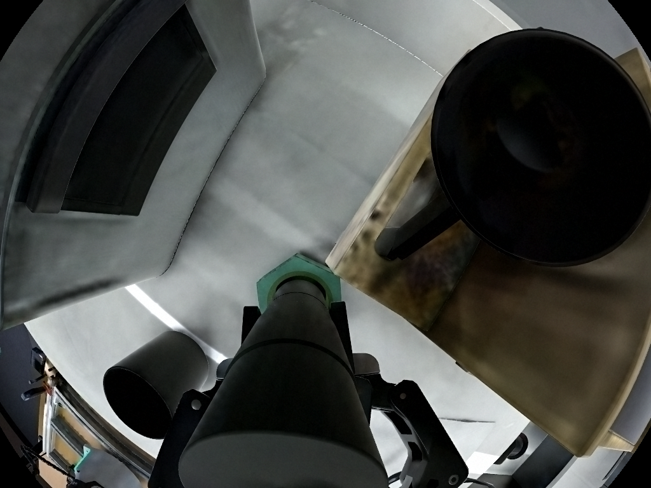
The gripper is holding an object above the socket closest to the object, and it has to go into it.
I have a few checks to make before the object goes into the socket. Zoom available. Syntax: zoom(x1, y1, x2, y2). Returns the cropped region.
zoom(180, 180, 410, 410)
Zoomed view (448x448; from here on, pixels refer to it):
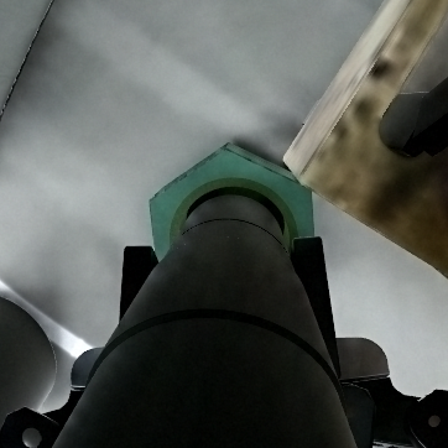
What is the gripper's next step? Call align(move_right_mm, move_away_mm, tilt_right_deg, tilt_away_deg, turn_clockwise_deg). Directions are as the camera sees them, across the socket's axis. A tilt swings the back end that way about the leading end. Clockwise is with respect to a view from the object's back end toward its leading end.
align(0.6, -1.0, 0, 2, 0)
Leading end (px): (231, 245)
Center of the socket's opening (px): (233, 241)
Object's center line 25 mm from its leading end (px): (229, 264)
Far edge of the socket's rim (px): (229, 293)
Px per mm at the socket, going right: 2.7
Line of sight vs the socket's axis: 15 degrees
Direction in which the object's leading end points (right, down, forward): [-0.08, 0.00, 1.00]
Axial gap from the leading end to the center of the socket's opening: 2 mm
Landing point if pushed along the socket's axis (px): (231, 243)
